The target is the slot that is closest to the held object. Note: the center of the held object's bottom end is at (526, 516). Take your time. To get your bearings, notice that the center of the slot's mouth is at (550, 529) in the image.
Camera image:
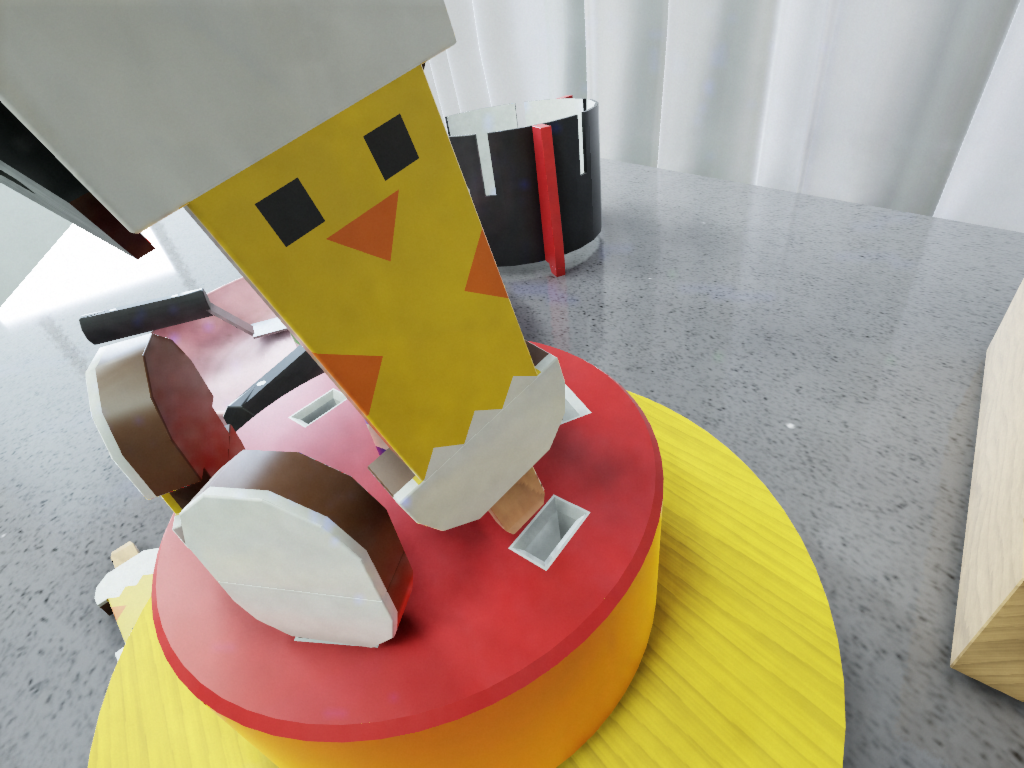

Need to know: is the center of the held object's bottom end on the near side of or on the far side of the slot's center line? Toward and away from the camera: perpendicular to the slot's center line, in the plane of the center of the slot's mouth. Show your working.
Bottom at (526, 516), slot at (550, 529)
Gap along the axis ≈ 5.4 mm
Pushed straight in, it lands at (530, 536)
Its miss has a component of 3.8 px to the near side
Scale that way ≈ 4.76 px/mm
Offset = 3.8 / 4.76 = 0.8 mm
So: Near side

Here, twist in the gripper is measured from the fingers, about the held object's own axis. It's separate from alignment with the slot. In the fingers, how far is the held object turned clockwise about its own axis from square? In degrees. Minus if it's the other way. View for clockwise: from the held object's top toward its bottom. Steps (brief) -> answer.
Across its bottom, its midline runs from (509, 534) to (543, 499)
Square in the fingers, that would run from (510, 534) to (542, 499)
So it's rolled about 1° clockwise
So: 1

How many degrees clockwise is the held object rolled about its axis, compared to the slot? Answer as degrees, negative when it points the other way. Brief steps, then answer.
Across its bottom, its midline runs from (509, 534) to (543, 499)
Matched to the slot, that would run from (513, 537) to (539, 497)
So it's rolled about 12° clockwise
So: 12

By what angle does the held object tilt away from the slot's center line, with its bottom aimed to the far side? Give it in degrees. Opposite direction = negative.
12

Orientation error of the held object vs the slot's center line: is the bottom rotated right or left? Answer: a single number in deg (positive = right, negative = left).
10

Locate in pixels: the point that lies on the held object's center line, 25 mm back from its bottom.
(477, 433)

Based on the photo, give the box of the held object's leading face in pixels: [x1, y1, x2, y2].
[507, 497, 546, 536]

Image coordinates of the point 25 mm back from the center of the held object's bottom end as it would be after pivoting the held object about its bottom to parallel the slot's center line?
(505, 399)

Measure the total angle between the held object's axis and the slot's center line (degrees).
15
